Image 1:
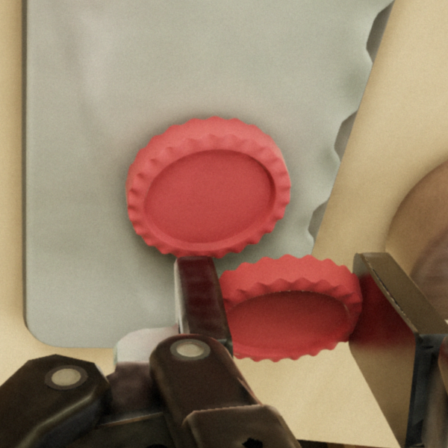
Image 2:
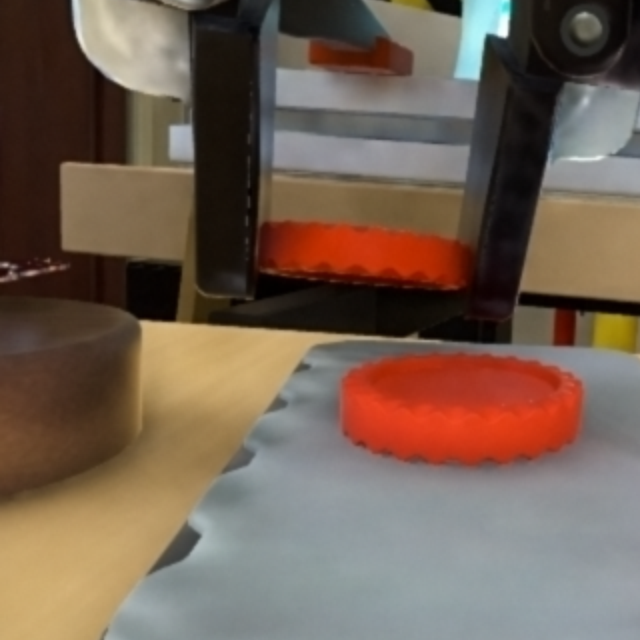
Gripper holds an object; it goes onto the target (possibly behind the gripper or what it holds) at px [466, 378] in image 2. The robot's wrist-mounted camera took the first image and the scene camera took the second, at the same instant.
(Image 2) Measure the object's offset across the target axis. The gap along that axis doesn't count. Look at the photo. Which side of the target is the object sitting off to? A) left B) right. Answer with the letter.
A
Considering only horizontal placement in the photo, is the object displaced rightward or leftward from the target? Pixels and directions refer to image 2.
It's displaced leftward.
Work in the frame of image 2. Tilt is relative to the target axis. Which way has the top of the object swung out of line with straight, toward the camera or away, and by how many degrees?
Away from the camera, 11°
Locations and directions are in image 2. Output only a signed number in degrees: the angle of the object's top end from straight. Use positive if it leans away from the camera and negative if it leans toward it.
11
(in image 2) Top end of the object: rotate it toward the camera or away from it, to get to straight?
Toward
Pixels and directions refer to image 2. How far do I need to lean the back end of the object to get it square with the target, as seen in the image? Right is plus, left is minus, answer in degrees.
-2°
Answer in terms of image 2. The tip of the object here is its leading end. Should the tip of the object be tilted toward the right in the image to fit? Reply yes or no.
yes
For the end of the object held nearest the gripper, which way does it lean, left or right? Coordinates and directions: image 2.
right
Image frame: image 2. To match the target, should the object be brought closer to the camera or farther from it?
Closer
